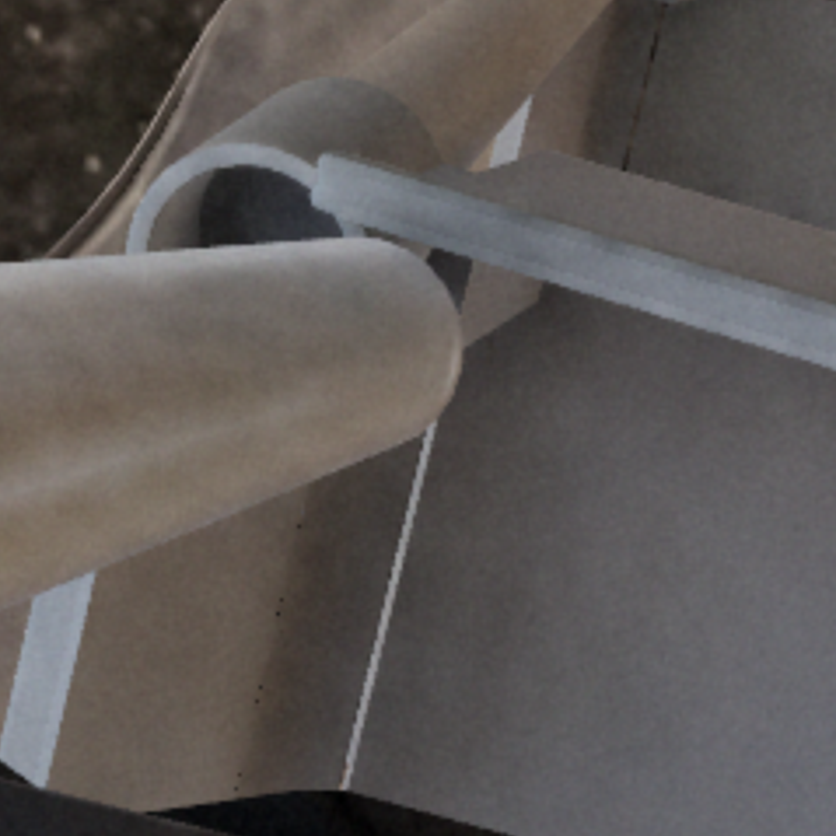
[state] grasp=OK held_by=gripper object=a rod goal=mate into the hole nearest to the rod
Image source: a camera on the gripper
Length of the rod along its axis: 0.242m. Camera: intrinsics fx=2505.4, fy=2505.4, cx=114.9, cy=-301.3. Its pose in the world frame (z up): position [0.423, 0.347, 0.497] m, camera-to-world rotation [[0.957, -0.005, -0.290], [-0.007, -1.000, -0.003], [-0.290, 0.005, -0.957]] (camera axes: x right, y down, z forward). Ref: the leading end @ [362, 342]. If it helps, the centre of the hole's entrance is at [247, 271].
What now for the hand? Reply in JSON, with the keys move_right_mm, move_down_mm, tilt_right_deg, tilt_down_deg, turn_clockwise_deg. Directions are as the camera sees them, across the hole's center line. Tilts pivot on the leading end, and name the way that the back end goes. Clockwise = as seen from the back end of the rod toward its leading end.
{"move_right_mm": -8.8, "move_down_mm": -3.7, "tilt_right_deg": 3, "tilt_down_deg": 11, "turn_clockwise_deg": 0}
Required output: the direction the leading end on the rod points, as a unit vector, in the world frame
[0.05, -0.19, -0.98]
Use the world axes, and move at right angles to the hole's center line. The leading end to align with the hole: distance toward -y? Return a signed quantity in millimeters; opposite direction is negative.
-3.7
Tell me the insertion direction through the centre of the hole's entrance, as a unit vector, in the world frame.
[0.00, 0.00, -1.00]
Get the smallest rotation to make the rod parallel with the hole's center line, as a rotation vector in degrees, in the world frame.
[11, 3, 0]
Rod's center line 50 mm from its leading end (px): [121, 399]
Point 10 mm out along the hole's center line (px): [212, 305]
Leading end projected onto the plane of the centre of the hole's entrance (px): [370, 332]
